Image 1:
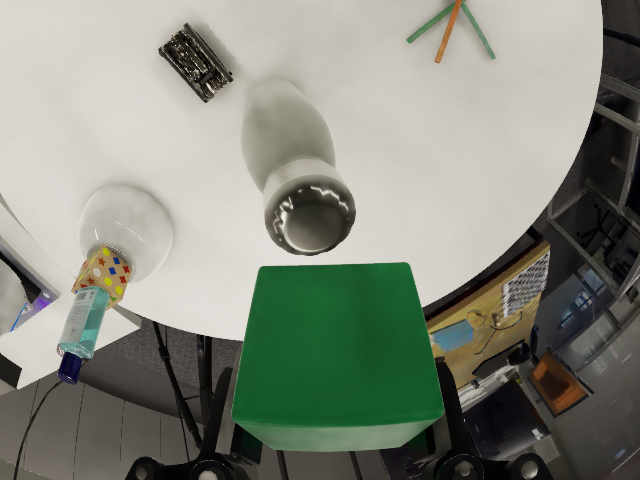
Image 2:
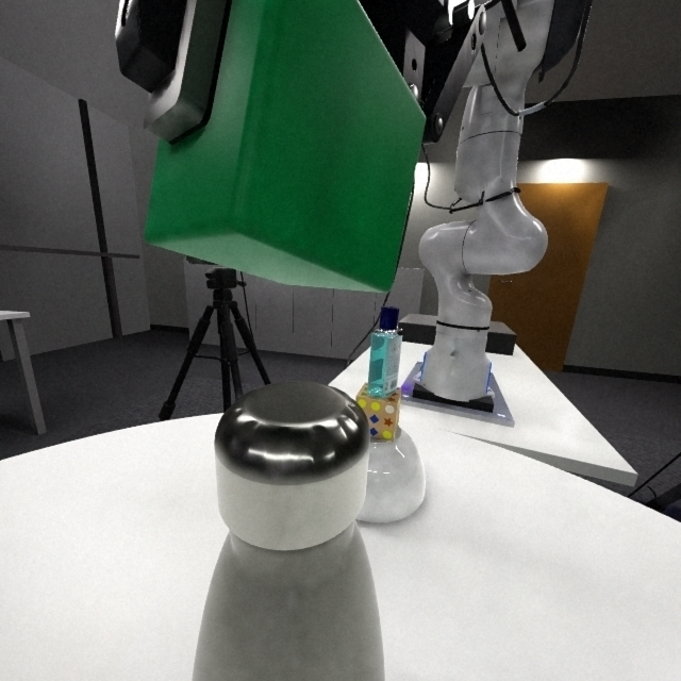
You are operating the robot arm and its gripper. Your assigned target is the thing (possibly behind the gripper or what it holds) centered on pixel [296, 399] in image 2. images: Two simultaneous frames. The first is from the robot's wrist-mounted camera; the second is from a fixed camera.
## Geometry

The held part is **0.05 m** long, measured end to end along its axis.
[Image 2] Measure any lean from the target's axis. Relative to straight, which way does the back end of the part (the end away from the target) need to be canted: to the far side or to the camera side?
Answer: Camera side
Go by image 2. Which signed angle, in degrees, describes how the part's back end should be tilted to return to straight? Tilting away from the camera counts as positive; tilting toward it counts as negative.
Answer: -8°
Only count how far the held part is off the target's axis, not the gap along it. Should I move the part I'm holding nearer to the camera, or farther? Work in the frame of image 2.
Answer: I should move it nearer.
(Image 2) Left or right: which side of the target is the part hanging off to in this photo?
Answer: left
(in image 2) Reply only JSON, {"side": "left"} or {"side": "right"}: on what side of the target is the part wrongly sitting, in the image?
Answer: {"side": "left"}
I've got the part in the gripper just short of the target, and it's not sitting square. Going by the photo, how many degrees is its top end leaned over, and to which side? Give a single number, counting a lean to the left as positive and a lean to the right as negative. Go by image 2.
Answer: -10°
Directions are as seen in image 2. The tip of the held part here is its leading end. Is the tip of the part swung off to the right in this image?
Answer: No.
